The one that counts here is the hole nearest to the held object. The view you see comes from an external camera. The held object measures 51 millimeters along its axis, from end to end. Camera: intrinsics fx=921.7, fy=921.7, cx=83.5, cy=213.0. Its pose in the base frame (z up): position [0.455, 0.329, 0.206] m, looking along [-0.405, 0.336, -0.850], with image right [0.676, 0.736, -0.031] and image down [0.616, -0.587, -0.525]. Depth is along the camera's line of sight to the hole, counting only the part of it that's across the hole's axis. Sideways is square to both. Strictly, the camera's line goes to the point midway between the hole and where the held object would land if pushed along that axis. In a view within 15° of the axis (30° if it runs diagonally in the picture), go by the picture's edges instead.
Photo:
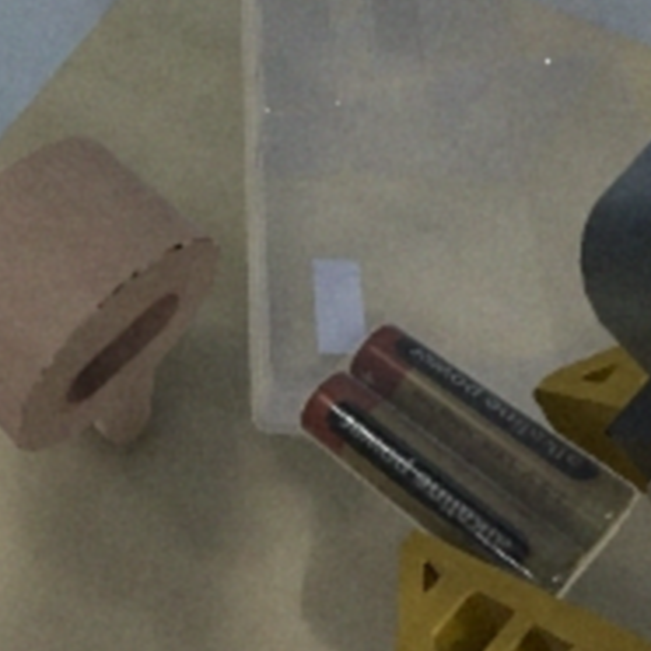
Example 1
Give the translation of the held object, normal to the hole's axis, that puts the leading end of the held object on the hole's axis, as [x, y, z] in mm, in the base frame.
[0.0, -23.8, -12.5]

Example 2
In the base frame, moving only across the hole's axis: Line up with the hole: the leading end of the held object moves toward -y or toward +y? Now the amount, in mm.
-y, 23.8 mm

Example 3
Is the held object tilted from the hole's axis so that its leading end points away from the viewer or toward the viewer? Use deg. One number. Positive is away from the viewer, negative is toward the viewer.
13

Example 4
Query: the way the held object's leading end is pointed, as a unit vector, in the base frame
[-0.97, 0.03, -0.22]

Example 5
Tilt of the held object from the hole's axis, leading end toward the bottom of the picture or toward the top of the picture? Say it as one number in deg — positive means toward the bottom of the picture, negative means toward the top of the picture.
3

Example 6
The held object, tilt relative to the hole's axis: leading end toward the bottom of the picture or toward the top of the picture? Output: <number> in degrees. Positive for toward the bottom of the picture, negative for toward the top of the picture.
3

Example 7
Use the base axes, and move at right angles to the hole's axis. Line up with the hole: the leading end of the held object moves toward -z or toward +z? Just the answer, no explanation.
-z
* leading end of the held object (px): (341, 369)
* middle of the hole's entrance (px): (124, 348)
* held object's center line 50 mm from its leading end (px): (588, 555)
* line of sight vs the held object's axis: 72°
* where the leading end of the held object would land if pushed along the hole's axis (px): (206, 252)
